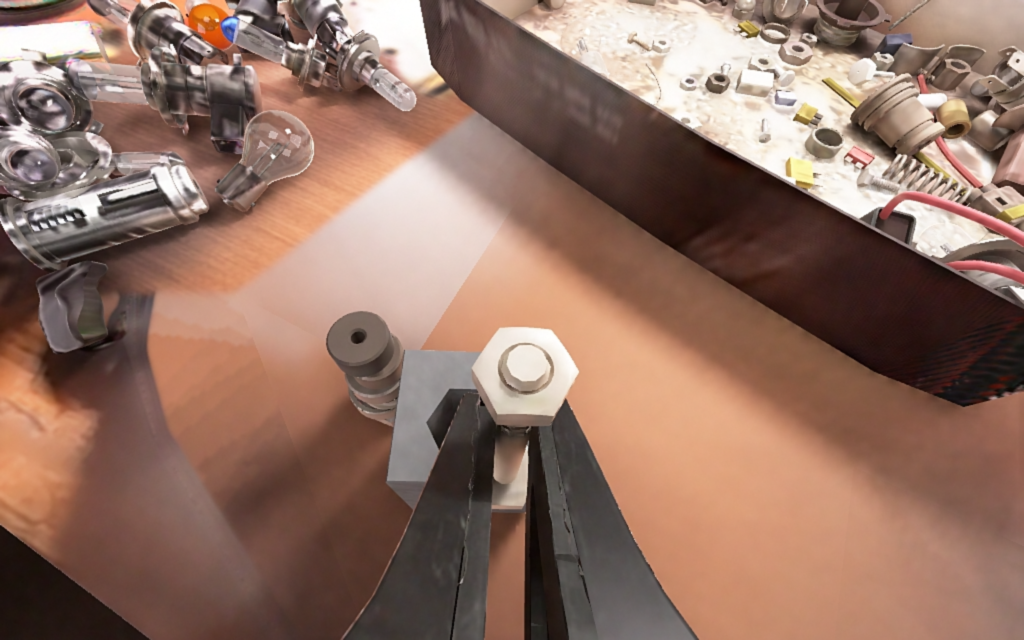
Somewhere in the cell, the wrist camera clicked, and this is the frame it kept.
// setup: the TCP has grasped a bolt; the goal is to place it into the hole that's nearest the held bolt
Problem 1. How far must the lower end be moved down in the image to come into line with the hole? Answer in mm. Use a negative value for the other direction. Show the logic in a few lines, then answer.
Lower end at (503, 476), hole at (467, 423)
Gap along the axis ≈ 0.4 mm
Pushed straight in, it lands at (503, 476)
Its miss has a component of 52.7 px down in the image
Scale that way ≈ 4.1 px/mm
Offset = 52.7 / 4.1 = 12.9 mm
Answer: -12.9
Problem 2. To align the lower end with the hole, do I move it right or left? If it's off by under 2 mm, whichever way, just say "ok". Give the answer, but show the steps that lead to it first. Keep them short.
Lower end at (503, 476), hole at (467, 423)
Gap along the axis ≈ 0.4 mm
Pushed straight in, it lands at (503, 476)
Its miss has a component of 37.8 px right
Scale that way ≈ 4.07 px/mm
Offset = 37.8 / 4.07 = 9.3 mm
Answer: Left
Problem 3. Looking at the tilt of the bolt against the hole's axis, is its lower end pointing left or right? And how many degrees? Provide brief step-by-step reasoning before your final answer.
Lower end at (503, 476)
50 mm back along its center line: (518, 406)
If it were straight, that would be at (515, 408)
The difference has a component of 2.1 px right
At about 6.87 px/mm, that's 2.1 / 6.87 = 0.3 mm
Its rear end leans asin(0.3 / 50) = 0° that way
Answer: 0°
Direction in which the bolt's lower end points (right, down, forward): [-0.06, 0.49, 0.87]
